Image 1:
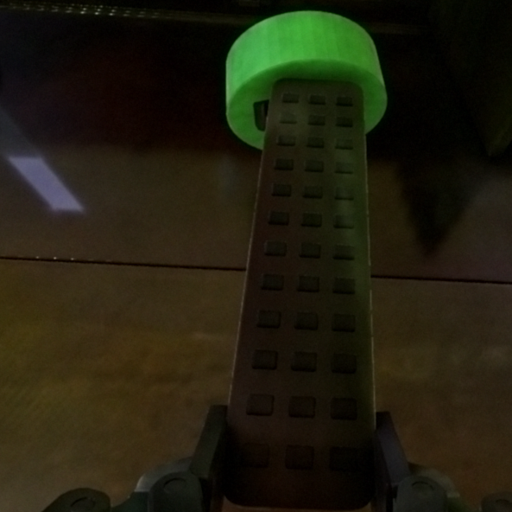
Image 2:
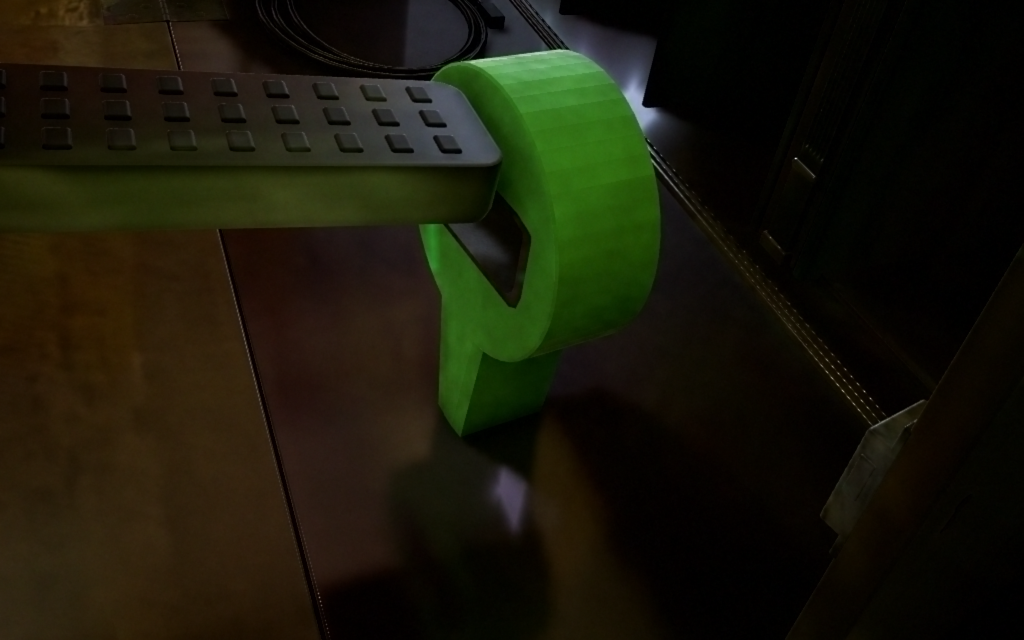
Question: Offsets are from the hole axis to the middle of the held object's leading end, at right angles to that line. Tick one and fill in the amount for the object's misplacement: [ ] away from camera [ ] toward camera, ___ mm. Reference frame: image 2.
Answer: Toward camera, 18.7 mm

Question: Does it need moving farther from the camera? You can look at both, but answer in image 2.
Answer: Yes.

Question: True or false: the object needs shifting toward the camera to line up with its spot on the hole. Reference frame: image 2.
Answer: False

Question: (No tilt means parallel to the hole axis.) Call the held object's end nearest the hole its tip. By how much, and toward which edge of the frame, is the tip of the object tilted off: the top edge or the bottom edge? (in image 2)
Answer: 9.7° toward the bottom edge

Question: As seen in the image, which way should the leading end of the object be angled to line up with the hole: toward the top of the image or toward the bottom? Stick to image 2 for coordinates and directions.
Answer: top

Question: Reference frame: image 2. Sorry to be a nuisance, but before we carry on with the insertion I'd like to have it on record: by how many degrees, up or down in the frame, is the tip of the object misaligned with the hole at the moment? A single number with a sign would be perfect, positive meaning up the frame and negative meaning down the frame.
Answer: -9.7°

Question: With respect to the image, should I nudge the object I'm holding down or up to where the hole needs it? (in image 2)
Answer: down

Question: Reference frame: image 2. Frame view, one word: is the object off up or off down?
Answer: up

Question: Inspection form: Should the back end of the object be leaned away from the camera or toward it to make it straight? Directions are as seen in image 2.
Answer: The back end should be leaned 3.6° toward the camera.

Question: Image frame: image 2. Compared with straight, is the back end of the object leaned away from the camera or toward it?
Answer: Away from the camera
